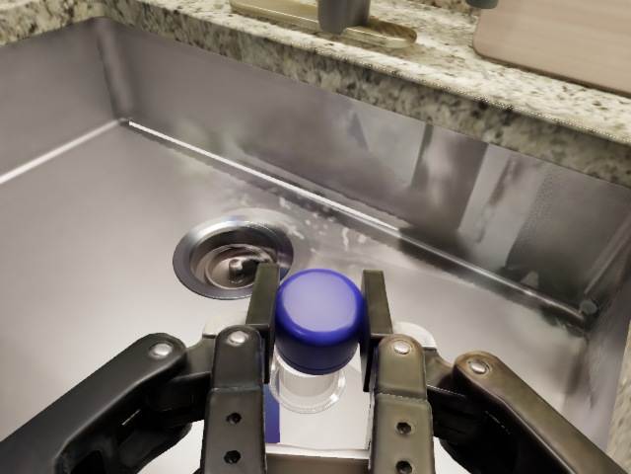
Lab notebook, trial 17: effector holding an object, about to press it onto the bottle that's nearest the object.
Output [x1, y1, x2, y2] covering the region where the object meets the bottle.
[250, 250, 390, 390]
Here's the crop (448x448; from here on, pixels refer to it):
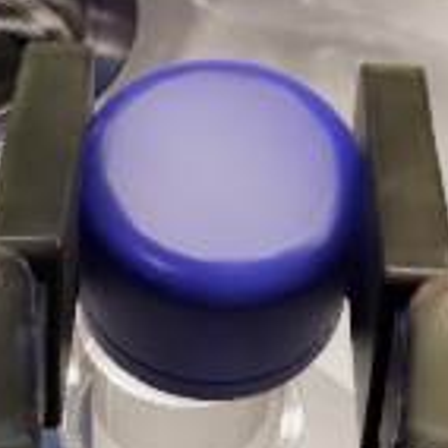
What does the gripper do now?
Tilt the object's back end 4.4 degrees away from the viewer, pivoting on its bottom. Move the object 2.4 mm to the left. Then guide it straight on.
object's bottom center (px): [210, 276]
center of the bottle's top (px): [187, 307]
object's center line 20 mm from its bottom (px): [220, 173]
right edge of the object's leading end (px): [345, 286]
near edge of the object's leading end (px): [203, 402]
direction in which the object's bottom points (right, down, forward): [-0.05, 0.68, 0.73]
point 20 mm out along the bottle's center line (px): [193, 198]
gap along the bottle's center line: 6.6 mm
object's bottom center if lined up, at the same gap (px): [189, 273]
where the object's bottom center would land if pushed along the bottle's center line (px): [208, 311]
